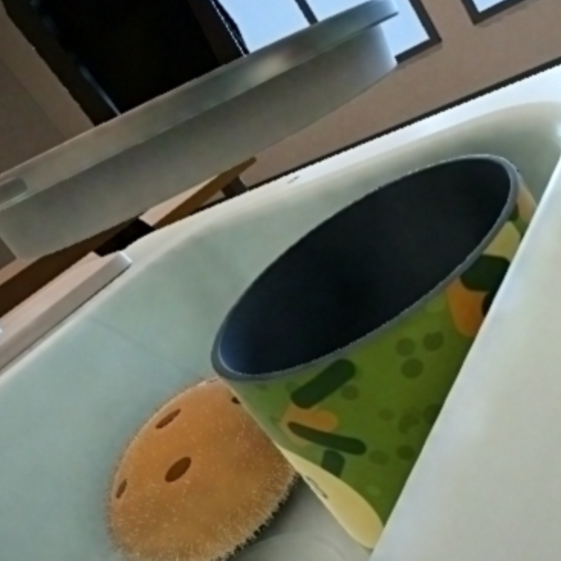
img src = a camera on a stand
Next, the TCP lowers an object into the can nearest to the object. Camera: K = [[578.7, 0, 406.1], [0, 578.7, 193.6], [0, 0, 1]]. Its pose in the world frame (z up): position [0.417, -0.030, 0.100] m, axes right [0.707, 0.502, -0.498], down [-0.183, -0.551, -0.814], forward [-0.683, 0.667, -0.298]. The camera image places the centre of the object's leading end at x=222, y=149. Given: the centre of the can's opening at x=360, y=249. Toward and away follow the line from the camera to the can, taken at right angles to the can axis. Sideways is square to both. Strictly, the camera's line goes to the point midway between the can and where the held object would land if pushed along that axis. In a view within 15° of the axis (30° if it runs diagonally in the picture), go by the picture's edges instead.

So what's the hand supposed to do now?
Tilt the object's top 5° to the left, pivoting on its bottom. Shift the object 9.4 mm to the right and 9.1 mm further from the camera. Then guide it straight in.

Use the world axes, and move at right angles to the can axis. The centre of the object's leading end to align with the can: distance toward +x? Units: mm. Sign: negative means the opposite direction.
-2.2

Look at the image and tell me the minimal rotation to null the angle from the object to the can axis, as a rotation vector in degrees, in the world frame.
[4, -3, 0]

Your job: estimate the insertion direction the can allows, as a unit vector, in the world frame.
[0.00, 0.00, -1.00]

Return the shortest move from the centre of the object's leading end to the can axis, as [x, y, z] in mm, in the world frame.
[-2.2, 12.9, 0.0]

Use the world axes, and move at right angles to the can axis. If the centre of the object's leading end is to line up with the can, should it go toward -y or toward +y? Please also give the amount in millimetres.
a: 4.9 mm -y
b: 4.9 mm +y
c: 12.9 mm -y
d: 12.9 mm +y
d
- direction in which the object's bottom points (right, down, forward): [0.42, 0.86, 0.28]
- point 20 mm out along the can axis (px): x=299, y=158
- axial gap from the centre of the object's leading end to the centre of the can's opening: 28.8 mm
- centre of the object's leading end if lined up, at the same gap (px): x=270, y=114
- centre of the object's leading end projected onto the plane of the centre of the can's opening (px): x=325, y=295
